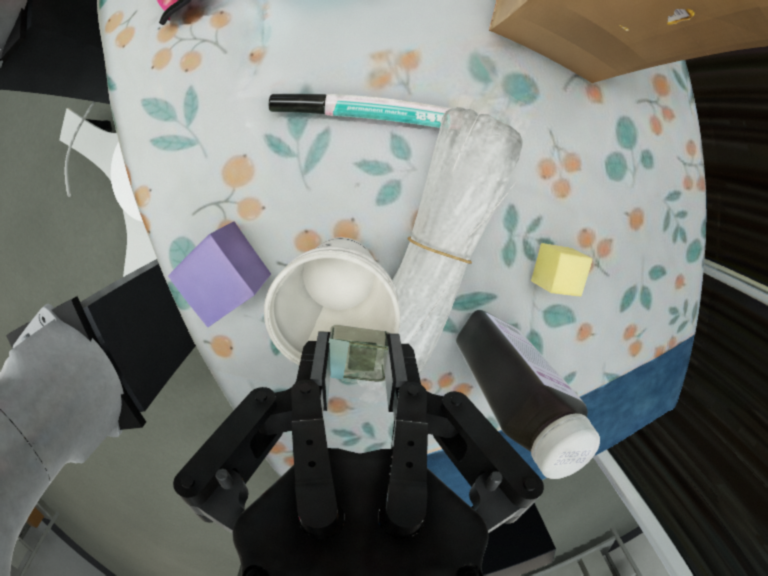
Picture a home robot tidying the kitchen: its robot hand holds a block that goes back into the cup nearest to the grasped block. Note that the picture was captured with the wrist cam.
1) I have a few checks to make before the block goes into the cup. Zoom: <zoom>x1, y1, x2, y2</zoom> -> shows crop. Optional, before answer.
<zoom>190, 160, 510, 480</zoom>
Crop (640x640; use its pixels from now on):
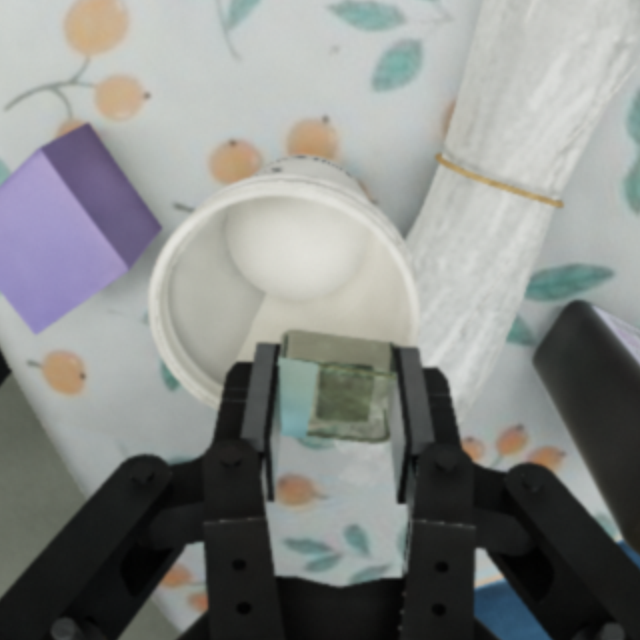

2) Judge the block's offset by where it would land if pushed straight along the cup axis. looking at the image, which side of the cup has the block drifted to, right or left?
right

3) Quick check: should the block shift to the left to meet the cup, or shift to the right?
It should shift to the left.

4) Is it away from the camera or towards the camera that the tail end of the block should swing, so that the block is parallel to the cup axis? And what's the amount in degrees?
10 degrees towards

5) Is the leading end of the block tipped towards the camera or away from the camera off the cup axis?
towards

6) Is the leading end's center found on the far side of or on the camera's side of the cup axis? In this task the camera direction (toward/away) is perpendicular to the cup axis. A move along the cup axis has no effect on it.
far side

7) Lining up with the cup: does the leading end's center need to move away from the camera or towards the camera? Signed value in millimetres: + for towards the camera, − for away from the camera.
12.1
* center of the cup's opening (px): (283, 320)
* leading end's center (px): (337, 371)
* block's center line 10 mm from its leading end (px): (337, 394)
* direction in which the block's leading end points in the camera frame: [-0.05, -0.49, 0.87]
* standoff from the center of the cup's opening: 4.4 mm
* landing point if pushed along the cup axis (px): (337, 363)
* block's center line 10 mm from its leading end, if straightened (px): (337, 389)
